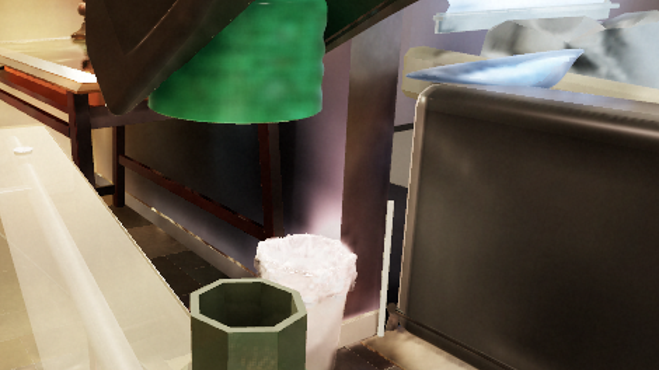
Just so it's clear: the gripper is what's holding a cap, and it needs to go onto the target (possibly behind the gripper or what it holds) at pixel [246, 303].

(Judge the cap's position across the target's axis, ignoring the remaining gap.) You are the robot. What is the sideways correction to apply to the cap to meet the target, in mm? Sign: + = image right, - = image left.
+2.3 mm
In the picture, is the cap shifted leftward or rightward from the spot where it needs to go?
It's shifted leftward.
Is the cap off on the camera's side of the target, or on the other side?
the camera's side
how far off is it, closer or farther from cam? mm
closer, 2.2 mm
